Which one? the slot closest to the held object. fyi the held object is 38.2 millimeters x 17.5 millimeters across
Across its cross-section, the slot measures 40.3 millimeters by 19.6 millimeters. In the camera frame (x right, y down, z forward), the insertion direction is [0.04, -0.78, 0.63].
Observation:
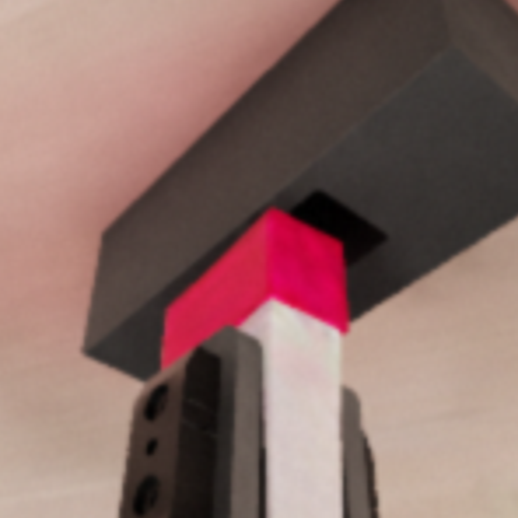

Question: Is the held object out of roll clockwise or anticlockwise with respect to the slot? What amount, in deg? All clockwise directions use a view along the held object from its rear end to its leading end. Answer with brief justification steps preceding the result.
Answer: Across its leading end, its midline runs from (214, 261) to (284, 295)
Matched to the slot, that would run from (216, 259) to (282, 297)
So it's rolled about 6° anticlockwise
So: 6° anticlockwise
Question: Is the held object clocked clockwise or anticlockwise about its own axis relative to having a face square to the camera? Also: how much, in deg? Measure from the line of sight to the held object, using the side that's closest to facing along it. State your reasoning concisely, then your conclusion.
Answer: Across its leading end, its midline runs from (214, 261) to (284, 295)
Square to the camera, that would run from (206, 277) to (293, 279)
So it's rolled about 35° clockwise
So: 35° clockwise
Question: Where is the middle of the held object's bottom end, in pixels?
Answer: (250, 278)
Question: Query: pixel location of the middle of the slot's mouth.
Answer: (283, 267)
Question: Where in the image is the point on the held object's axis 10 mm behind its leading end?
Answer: (249, 317)
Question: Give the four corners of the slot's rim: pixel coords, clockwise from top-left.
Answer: (185, 294), (318, 187), (391, 237), (254, 332)
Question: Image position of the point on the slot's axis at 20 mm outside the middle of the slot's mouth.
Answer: (284, 346)
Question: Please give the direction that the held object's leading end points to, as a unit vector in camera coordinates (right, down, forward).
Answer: [0.05, -0.79, 0.61]
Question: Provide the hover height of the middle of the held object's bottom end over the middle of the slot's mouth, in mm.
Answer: 3.1
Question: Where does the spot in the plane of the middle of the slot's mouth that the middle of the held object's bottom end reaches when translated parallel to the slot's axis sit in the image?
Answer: (250, 267)
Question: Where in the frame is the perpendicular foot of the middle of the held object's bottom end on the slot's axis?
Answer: (283, 278)
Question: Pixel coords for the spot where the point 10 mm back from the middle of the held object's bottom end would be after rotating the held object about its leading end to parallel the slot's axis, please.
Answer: (249, 317)
